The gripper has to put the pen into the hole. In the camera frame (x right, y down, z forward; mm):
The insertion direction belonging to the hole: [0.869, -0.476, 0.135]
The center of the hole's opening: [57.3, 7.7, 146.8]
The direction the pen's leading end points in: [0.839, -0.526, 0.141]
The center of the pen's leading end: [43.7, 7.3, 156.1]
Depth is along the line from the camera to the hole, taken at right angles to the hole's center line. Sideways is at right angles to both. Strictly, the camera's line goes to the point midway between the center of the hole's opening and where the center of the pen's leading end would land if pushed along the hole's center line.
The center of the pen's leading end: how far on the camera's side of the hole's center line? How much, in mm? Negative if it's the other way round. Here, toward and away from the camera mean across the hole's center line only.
-9
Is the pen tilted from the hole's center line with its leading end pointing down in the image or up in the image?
Up
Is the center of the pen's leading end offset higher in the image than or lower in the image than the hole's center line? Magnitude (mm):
Higher, 9 mm
